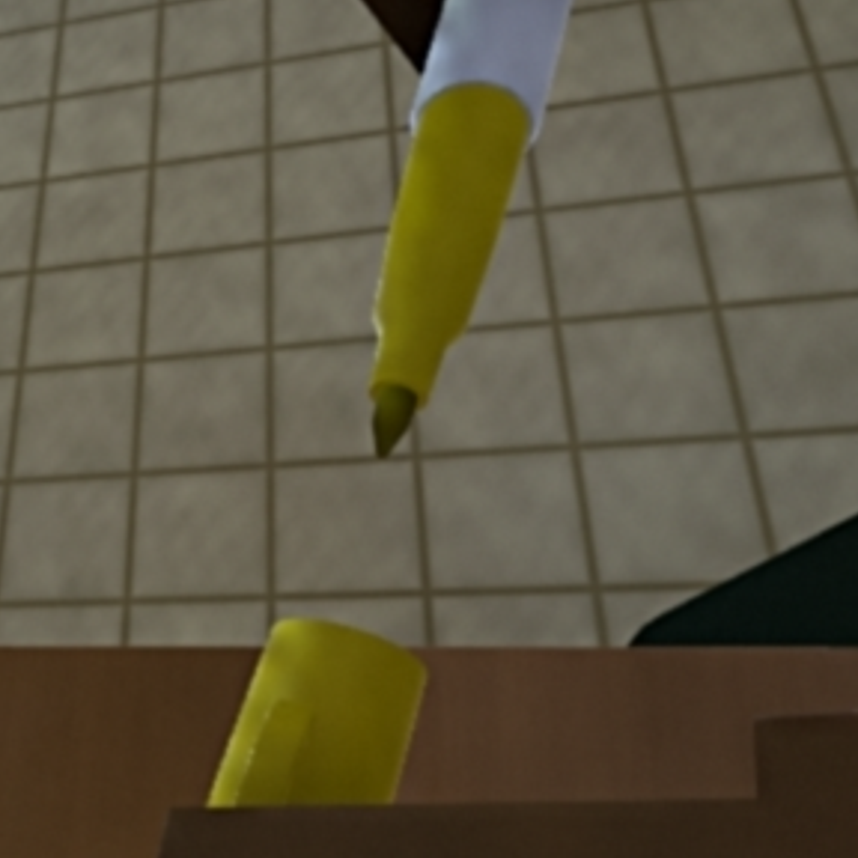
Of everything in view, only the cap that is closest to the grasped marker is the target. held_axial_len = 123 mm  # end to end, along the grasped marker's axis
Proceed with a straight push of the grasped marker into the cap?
Not yet. Swing the grasped marker's rear end 3° right and 2° away from the camera, pivoting on its leading end. Shift the grasped marker 2.4 mm right. Then slide it straight in.

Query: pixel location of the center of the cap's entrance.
[347, 653]

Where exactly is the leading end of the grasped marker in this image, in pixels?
[381, 455]

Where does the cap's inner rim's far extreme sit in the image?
[339, 673]

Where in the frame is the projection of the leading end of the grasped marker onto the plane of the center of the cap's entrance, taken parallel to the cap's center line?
[321, 637]

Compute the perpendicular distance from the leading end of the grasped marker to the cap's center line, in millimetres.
3.2 mm

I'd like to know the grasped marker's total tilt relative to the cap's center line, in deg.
3°
